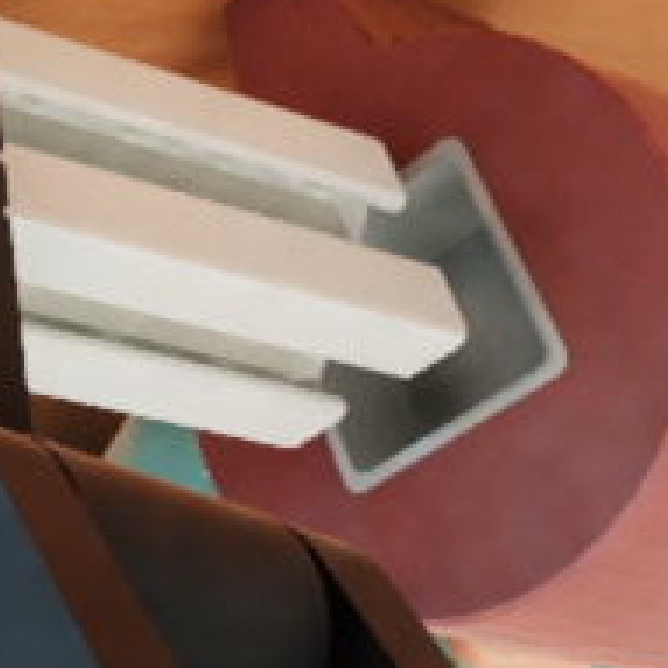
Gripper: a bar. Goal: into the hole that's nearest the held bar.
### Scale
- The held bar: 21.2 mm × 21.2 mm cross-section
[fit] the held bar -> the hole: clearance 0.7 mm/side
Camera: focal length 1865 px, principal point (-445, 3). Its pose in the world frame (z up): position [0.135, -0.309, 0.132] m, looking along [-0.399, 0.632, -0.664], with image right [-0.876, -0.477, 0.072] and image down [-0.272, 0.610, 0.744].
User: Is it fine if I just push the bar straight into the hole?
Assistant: Not yet. Move the bar 2.1 mm away from the camera. Then slide it straight in.
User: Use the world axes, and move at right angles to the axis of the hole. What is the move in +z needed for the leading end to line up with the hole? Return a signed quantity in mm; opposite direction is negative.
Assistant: -1.5
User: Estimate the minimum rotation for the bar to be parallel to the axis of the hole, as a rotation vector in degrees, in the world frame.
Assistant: [0, 1, 0]
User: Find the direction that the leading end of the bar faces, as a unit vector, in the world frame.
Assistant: [-1.00, -0.01, -0.02]
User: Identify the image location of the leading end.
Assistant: (331, 293)
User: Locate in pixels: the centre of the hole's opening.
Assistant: (403, 314)
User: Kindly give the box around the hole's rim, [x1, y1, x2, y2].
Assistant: [276, 150, 553, 478]
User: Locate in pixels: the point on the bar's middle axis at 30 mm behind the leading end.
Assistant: (77, 224)
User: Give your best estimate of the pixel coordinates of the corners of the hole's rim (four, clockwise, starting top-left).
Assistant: (276, 276), (449, 150), (553, 359), (357, 478)
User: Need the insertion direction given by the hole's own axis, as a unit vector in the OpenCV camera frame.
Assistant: [0.88, 0.27, 0.40]
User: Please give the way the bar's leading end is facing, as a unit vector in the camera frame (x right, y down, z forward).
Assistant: [0.88, 0.25, 0.41]
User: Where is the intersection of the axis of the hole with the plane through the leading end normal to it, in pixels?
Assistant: (313, 287)
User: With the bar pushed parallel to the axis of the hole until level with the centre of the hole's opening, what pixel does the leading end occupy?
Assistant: (422, 320)
